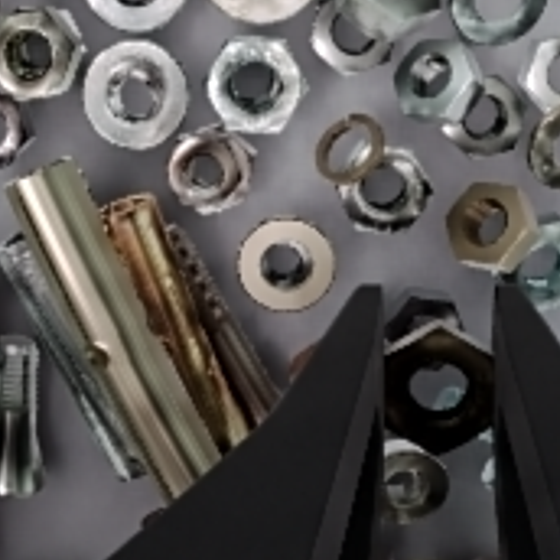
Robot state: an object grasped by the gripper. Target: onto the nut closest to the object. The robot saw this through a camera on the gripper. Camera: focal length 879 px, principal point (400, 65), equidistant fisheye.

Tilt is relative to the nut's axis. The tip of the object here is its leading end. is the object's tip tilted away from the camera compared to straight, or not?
yes

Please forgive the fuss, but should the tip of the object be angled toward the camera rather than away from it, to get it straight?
Yes

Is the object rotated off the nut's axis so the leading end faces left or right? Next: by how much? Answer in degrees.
Right, 3°

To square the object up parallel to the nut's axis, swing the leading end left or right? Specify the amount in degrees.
Left, 3°

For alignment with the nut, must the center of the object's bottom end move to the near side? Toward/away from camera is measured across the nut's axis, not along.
No

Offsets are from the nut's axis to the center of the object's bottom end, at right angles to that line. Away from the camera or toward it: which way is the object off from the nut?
toward
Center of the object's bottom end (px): (438, 381)
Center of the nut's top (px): (425, 335)
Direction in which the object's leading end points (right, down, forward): [0.02, 0.14, 0.99]
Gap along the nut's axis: 29.6 mm
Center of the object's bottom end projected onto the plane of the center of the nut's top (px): (409, 306)
